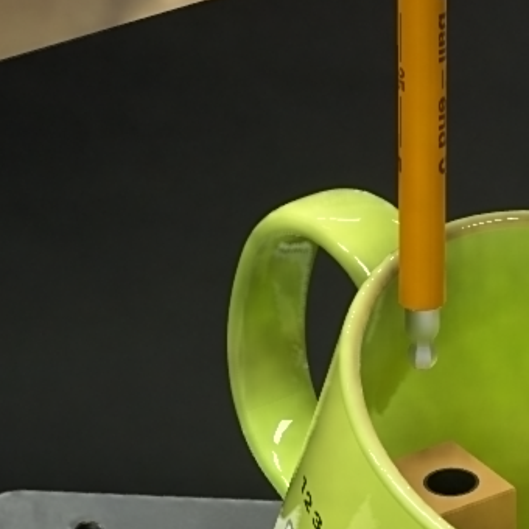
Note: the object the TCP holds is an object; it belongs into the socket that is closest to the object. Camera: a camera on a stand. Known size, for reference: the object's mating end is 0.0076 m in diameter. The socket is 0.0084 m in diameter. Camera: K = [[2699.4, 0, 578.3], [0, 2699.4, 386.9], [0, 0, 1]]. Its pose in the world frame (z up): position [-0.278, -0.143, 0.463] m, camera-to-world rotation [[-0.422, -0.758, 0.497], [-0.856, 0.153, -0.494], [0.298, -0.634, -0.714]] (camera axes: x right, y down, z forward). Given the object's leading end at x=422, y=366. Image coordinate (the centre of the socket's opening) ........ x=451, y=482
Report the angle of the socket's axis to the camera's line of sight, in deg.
59 degrees

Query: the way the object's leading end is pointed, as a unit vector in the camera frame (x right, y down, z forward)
[-0.02, 0.92, 0.39]

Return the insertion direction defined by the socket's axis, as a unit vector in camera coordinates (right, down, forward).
[0.00, 0.88, 0.48]

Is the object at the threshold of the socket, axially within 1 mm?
No

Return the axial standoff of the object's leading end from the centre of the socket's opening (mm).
21.1 mm

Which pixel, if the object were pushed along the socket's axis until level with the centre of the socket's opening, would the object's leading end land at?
x=425, y=474

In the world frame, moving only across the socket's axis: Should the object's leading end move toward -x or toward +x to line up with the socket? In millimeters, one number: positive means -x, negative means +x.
3.8

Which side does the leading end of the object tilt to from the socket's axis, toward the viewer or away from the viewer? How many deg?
Toward, 6 degrees

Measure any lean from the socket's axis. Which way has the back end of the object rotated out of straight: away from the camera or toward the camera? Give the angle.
Away from the camera, 6°

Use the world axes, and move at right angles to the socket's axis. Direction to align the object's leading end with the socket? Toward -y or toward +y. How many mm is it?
-y, 2.7 mm

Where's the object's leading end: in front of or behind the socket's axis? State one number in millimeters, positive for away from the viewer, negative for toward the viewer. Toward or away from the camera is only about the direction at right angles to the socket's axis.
2.6

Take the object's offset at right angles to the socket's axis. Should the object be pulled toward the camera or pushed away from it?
pulled

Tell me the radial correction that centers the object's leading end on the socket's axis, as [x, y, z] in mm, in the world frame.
[-3.8, -2.7, 2.1]

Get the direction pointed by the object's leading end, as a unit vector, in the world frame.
[-0.50, -0.03, -0.87]

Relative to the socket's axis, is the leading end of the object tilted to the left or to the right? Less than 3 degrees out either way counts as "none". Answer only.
none

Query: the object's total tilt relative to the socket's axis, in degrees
6 degrees
